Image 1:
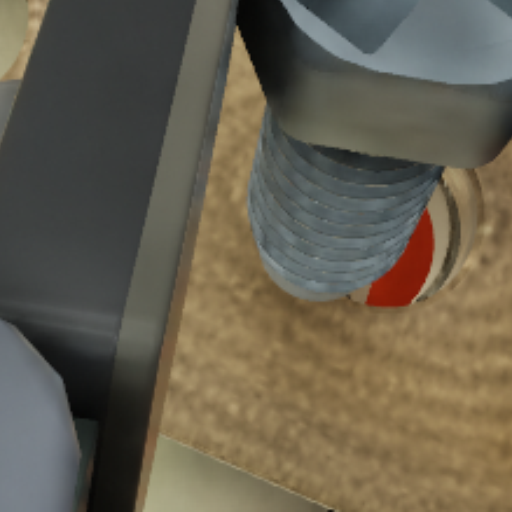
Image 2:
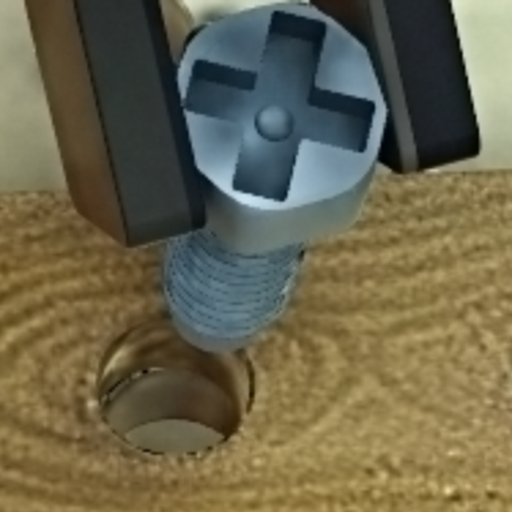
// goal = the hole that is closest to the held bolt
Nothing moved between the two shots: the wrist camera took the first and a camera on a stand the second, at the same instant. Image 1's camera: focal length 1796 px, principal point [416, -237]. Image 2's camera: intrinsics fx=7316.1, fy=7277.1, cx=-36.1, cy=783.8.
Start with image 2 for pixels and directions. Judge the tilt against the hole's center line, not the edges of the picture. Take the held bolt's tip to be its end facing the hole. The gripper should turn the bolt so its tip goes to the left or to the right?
So the tip goes to the right.

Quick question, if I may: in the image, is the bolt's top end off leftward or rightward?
It is off 3° rightward.

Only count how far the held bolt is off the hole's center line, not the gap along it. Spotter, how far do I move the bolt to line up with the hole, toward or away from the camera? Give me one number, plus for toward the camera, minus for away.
+5.2 mm

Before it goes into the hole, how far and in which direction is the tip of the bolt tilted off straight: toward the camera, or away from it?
10° away from the camera

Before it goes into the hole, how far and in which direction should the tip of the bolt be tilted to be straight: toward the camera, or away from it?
10° toward the camera

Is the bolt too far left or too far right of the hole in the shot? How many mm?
Right, 3.1 mm

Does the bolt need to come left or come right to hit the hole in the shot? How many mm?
Left, 3.1 mm
